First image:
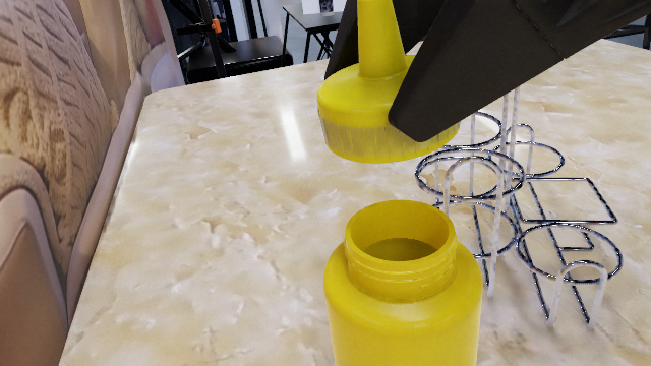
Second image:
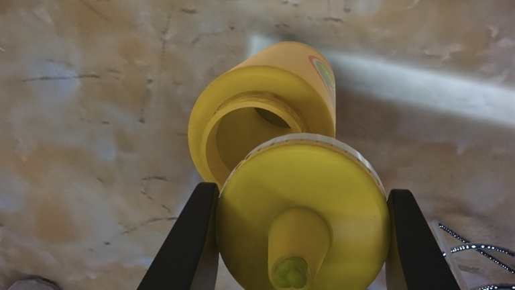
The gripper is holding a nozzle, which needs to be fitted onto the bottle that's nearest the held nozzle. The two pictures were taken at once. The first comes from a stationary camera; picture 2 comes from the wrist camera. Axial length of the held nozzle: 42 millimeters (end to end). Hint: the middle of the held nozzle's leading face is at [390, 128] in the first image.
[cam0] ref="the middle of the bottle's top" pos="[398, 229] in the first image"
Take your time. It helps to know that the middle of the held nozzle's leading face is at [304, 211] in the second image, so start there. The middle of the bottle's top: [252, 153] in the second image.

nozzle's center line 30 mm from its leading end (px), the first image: [376, 22]
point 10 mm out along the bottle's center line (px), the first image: [397, 198]
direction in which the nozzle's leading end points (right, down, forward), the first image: [0.20, 0.82, 0.53]
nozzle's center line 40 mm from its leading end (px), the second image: [289, 283]
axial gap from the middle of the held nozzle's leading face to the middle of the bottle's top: 23 mm
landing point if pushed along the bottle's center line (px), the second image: [309, 181]
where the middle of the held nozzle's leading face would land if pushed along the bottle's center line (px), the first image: [393, 194]
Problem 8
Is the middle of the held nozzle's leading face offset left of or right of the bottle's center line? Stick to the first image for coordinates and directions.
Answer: left
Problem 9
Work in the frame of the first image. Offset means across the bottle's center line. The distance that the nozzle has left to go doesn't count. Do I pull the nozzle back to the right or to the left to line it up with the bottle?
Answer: right
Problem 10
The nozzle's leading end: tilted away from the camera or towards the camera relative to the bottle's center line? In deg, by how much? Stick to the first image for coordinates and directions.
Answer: away, 3°
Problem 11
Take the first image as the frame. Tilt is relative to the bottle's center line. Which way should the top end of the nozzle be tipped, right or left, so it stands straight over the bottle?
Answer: It should be tipped right.
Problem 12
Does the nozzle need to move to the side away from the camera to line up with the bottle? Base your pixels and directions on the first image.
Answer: No
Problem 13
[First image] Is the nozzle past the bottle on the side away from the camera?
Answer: Yes
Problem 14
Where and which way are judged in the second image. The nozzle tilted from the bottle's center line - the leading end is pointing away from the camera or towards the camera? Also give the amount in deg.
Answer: away, 5°
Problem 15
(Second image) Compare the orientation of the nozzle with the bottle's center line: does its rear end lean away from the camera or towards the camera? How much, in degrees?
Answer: towards, 5°
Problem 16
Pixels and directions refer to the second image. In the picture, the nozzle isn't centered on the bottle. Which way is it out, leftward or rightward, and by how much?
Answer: Rightward, 18 mm
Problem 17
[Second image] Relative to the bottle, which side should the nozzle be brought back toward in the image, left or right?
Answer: Left
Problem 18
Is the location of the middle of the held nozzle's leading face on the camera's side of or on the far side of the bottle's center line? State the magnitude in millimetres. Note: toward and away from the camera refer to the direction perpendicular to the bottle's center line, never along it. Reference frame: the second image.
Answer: far side, 2 mm
